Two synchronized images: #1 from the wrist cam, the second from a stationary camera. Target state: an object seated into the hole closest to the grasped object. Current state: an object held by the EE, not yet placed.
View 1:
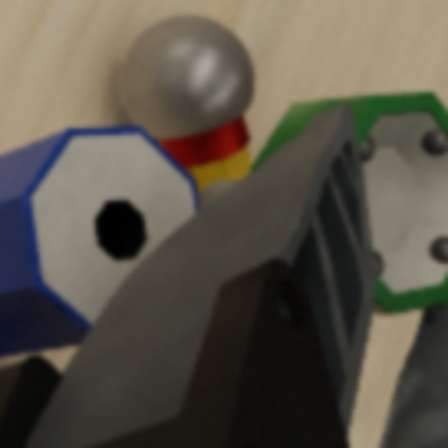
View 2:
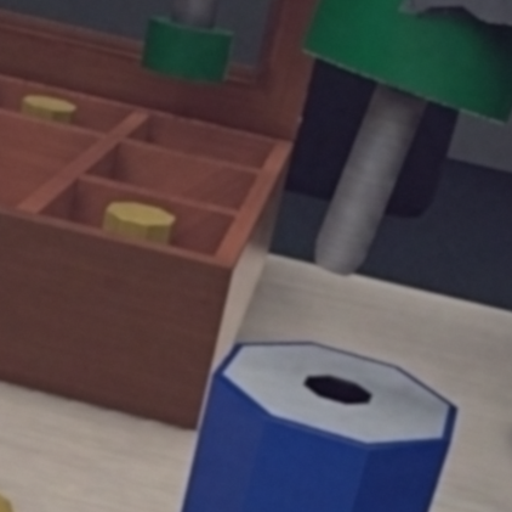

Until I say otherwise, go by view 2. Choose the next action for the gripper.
Swing the object's back end 7° left and 6° toward the camera, pivoting on its leading end. Move the object 5 mm right and 4 mm toward the camera. Then guide it straight in.
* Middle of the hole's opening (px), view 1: (121, 230)
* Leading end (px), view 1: (209, 203)
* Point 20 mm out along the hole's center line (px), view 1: (191, 211)
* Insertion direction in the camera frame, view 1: [-0.65, 0.23, 0.73]
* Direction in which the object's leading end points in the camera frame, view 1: [-0.67, 0.07, 0.74]
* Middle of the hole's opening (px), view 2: (337, 389)
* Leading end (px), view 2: (332, 269)
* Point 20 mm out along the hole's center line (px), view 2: (372, 264)
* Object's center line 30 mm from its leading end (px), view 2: (410, 72)
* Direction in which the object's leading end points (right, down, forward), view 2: [-0.32, 0.89, 0.32]
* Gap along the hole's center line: 17 mm
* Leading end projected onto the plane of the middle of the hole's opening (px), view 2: (306, 371)
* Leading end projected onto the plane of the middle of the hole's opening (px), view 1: (151, 218)
